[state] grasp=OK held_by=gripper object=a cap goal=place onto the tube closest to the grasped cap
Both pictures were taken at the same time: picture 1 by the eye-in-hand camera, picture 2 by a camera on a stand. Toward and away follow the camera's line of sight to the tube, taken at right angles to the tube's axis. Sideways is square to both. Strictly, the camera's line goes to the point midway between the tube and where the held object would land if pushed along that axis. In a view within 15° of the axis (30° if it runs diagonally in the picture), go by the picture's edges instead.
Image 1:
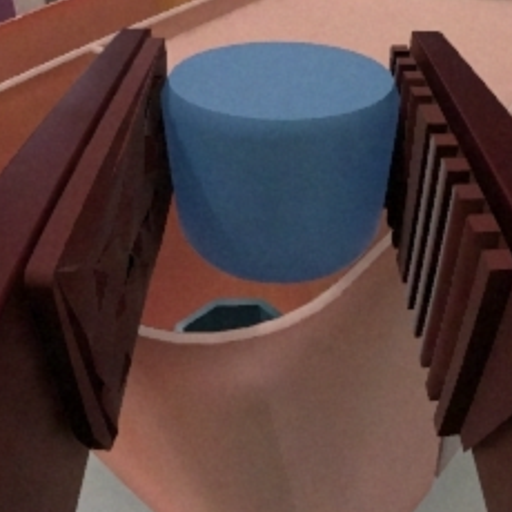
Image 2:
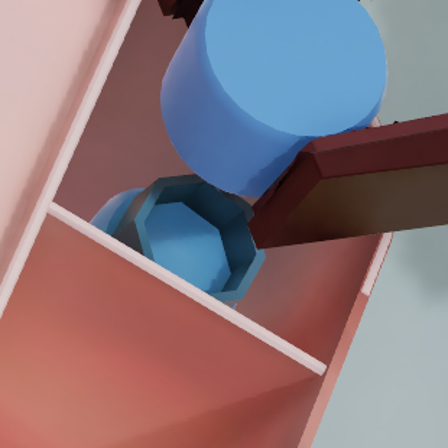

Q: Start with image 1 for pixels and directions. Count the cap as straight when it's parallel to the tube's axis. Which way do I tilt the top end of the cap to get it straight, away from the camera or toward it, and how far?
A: Toward the camera, 4 degrees

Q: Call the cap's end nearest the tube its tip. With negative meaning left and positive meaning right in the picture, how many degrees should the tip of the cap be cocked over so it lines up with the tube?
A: 7°

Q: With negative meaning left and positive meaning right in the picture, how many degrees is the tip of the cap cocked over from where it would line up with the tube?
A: -7°

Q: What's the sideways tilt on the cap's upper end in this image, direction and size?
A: Right, 7°

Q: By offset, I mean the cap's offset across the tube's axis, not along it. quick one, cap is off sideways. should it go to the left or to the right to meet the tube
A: to the left

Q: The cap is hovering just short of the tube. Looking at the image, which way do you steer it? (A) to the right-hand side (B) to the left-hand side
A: B
